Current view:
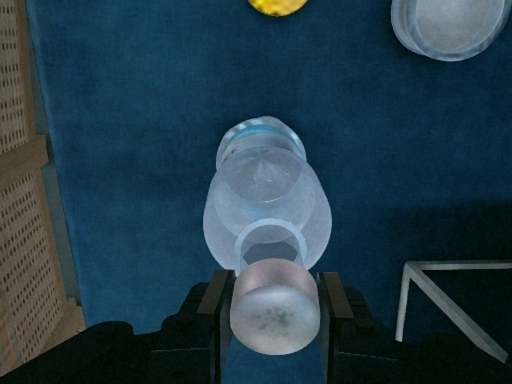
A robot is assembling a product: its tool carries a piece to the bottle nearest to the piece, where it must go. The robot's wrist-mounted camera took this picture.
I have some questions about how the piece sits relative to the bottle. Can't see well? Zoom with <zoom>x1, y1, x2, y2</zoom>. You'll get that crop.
<zoom>200, 190, 370, 360</zoom>
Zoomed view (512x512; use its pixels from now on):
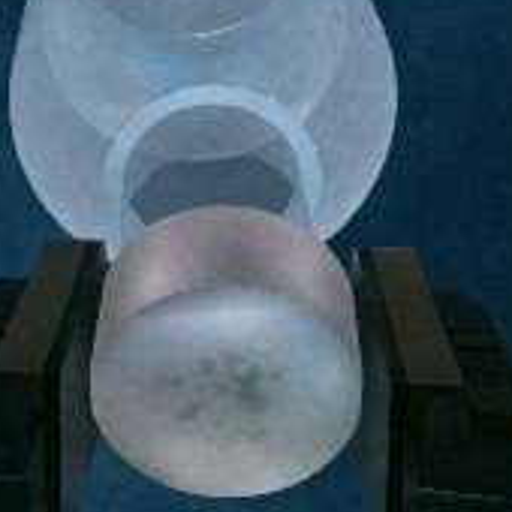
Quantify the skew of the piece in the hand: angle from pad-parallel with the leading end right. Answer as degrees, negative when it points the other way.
0
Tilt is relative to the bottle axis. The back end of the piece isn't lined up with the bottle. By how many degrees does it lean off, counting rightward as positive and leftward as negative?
-4°
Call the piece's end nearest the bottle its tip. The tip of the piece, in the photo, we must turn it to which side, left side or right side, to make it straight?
left
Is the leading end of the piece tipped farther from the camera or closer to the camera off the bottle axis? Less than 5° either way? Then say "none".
none
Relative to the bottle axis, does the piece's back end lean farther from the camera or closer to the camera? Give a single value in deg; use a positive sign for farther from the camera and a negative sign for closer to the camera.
+3
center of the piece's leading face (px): (226,311)
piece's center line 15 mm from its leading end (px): (225,399)
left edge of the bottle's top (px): (100,196)
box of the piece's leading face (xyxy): [100, 204, 353, 409]
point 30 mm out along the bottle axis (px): (223,307)
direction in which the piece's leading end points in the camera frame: [0.05, -0.43, 0.90]
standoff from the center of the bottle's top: 31.6 mm
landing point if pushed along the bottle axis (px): (213,181)
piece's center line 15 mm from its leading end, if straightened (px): (235,391)
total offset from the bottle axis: 0.6 mm
